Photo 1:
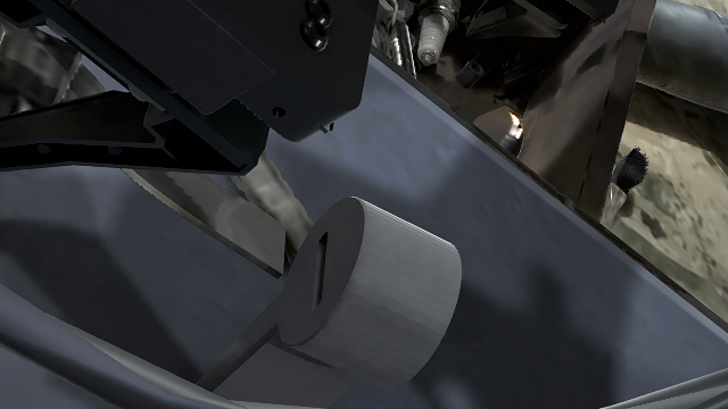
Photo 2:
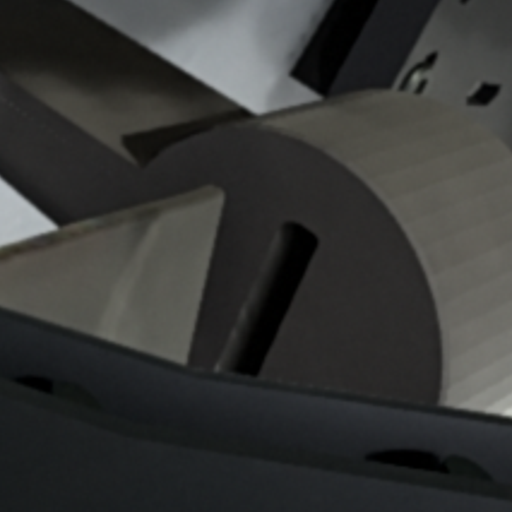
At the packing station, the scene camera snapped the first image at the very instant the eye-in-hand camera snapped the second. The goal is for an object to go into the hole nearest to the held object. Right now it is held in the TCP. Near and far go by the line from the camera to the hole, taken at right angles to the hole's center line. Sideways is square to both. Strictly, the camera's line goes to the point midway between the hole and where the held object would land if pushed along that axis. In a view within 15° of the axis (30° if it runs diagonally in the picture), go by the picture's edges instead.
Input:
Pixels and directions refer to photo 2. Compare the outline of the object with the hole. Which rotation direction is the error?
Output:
Counterclockwise
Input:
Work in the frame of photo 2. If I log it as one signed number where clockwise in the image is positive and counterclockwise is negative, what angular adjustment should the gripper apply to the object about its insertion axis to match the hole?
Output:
13°
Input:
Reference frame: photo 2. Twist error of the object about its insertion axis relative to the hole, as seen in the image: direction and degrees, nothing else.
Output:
counterclockwise 13°
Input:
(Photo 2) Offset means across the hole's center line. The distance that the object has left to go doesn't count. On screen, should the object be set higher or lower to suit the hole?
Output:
lower
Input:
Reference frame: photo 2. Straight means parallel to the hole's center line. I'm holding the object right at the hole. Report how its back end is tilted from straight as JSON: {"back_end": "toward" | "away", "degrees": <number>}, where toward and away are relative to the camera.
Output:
{"back_end": "toward", "degrees": 4}
